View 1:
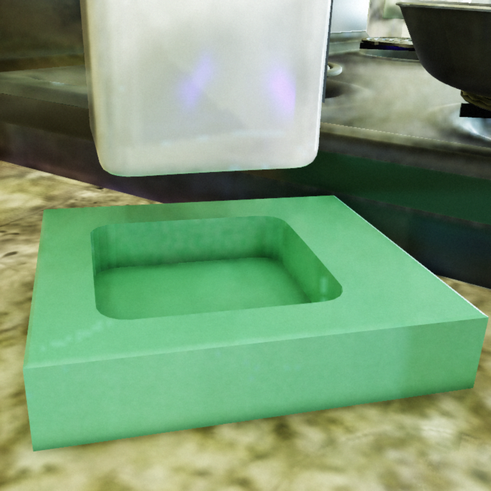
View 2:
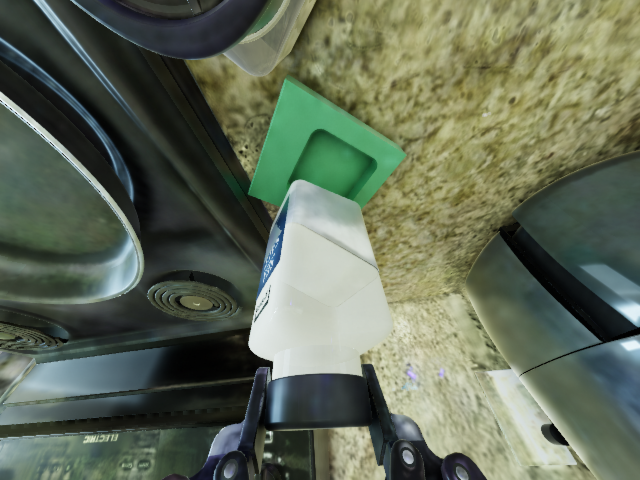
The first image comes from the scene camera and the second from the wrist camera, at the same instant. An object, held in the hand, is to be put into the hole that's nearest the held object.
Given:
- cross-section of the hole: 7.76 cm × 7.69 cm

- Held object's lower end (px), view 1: (196, 149)
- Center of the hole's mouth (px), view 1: (207, 257)
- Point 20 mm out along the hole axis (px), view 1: (208, 202)
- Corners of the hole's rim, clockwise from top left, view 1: (89, 225), (279, 214), (356, 298), (96, 323)
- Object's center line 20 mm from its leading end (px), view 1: (196, 95)
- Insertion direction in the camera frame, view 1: [-0.04, 0.92, 0.38]
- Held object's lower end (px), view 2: (314, 216)
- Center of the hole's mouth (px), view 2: (330, 177)
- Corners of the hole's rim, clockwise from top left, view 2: (314, 123), (381, 162), (341, 215), (283, 191)
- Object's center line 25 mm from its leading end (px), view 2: (314, 233)
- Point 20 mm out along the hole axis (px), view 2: (331, 187)
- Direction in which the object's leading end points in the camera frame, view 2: [-0.04, -0.73, 0.69]
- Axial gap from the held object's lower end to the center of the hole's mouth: 29.7 mm
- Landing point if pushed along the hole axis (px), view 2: (313, 200)
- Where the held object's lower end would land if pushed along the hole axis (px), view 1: (196, 222)
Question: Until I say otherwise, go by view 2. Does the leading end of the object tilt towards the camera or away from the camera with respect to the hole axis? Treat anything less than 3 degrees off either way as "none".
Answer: none
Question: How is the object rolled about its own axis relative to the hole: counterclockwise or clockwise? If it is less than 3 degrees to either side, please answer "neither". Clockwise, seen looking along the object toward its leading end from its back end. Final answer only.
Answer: neither
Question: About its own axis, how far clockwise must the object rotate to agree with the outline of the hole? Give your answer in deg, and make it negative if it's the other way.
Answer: 1
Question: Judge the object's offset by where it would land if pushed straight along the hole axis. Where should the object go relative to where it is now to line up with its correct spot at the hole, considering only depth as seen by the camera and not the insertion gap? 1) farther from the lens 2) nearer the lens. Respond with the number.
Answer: 2
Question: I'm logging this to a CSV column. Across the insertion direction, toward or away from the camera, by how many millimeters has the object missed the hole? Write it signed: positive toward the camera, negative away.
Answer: -28.0
